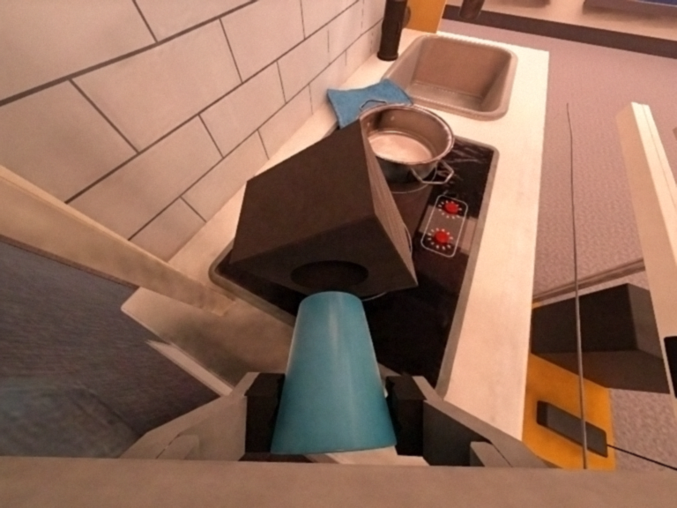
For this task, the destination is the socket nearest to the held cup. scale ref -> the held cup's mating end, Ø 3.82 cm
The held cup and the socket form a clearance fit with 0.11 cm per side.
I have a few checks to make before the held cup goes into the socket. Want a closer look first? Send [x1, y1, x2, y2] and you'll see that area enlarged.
[170, 168, 510, 508]
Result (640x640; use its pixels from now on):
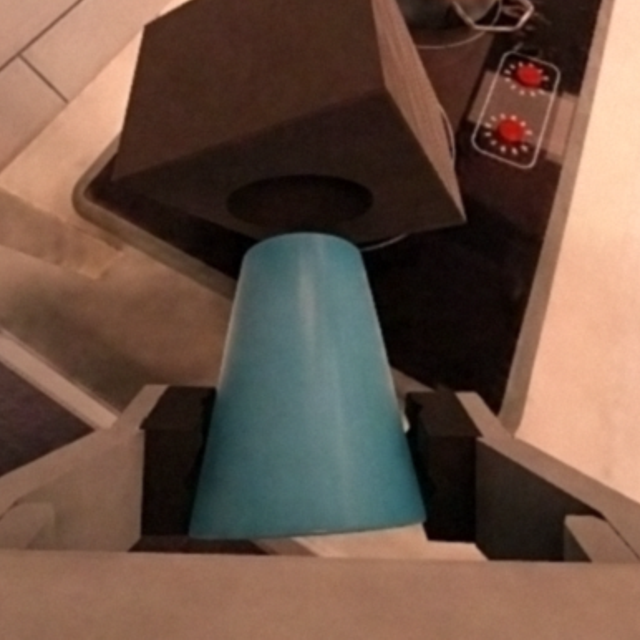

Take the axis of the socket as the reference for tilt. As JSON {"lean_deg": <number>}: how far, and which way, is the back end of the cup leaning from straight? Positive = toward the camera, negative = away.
{"lean_deg": 13.1}

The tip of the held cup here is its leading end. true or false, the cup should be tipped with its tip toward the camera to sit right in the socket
true

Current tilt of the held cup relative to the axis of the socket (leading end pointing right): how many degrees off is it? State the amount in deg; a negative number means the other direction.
0.4

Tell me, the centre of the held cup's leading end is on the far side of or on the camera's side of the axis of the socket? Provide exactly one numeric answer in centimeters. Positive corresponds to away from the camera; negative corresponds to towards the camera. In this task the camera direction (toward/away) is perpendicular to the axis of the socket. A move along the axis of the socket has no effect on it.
0.46
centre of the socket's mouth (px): (300, 206)
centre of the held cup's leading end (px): (302, 262)
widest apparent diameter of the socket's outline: 148 px
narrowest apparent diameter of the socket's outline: 54 px
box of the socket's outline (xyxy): [225, 174, 373, 229]
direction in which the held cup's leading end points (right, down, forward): [-0.05, -0.76, 0.65]
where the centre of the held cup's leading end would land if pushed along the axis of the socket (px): (301, 212)
